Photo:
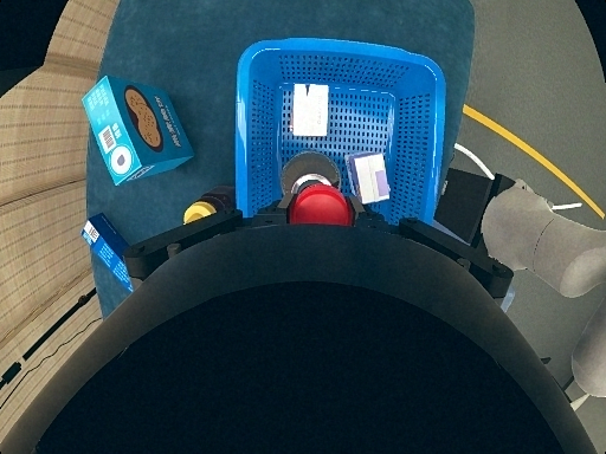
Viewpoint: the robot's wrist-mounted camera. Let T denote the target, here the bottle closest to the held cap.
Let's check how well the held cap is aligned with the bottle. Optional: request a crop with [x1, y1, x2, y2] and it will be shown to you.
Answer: [250, 160, 370, 280]
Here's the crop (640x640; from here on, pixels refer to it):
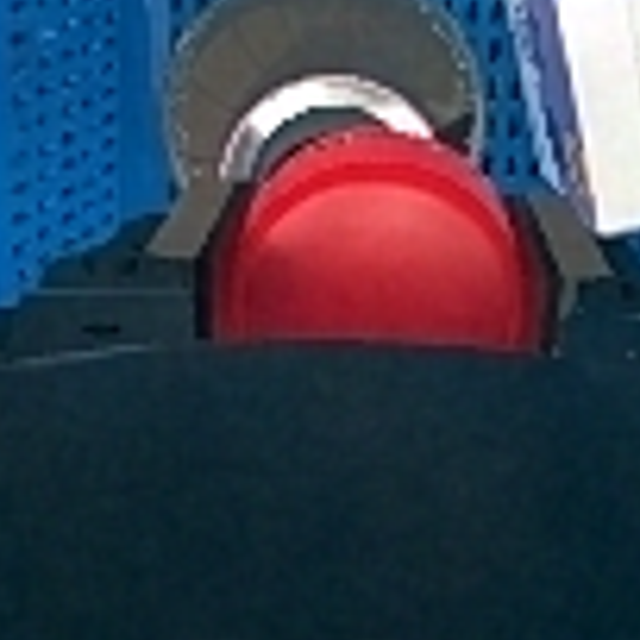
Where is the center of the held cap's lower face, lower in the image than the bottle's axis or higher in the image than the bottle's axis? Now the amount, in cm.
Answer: 0.17 cm higher
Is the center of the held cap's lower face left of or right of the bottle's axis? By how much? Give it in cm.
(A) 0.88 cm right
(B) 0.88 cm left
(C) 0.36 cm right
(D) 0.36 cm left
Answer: C
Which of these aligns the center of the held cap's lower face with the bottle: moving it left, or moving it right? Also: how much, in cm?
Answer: 0.36 cm left
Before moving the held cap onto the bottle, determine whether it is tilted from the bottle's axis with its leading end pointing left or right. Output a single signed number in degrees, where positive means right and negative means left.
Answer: 3
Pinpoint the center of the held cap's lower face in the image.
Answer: x=377, y=263
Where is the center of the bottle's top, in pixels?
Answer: x=336, y=214
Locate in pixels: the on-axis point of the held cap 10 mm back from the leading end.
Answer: x=377, y=290
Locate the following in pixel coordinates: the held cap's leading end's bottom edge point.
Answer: x=374, y=391
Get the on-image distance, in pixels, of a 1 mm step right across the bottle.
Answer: 7.5
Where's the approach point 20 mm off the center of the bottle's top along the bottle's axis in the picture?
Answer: x=341, y=251
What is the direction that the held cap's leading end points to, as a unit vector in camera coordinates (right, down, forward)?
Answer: [0.07, -0.35, 0.94]
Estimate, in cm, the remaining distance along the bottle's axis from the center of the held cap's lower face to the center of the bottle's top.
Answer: Unclear when looking along the axis: roughly 2.60 to 4.60 cm. A side view would help.
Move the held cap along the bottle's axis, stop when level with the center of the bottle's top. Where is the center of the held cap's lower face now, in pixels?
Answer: x=363, y=201
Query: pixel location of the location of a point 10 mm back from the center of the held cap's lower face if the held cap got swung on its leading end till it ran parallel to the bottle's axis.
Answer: x=382, y=287
